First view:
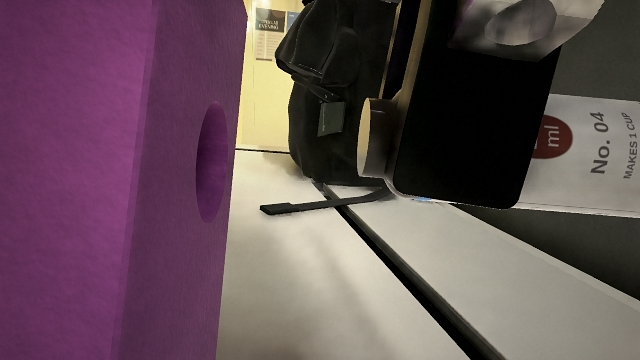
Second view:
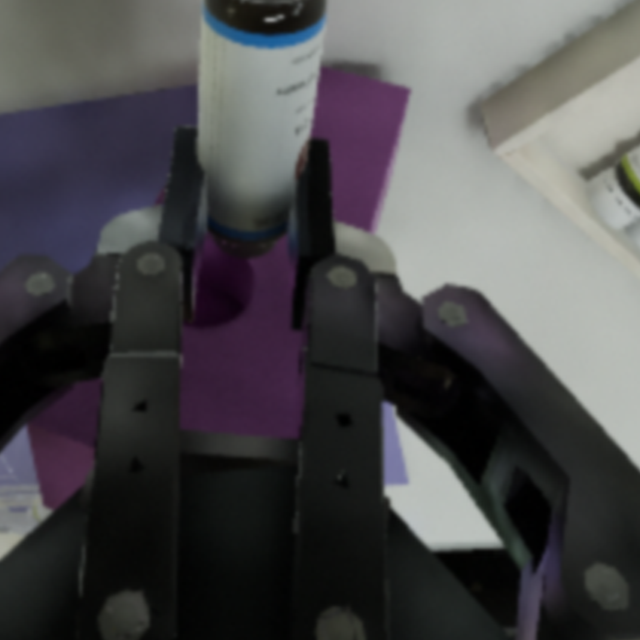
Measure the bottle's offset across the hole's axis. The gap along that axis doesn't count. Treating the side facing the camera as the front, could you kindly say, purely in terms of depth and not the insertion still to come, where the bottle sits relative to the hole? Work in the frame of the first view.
In front of it
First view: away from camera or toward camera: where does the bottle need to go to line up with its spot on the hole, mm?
away from camera, 11.6 mm
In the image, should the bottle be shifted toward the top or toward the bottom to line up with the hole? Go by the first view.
Toward the bottom
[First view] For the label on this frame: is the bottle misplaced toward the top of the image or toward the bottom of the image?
Top
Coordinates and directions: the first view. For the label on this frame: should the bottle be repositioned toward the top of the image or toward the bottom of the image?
Bottom
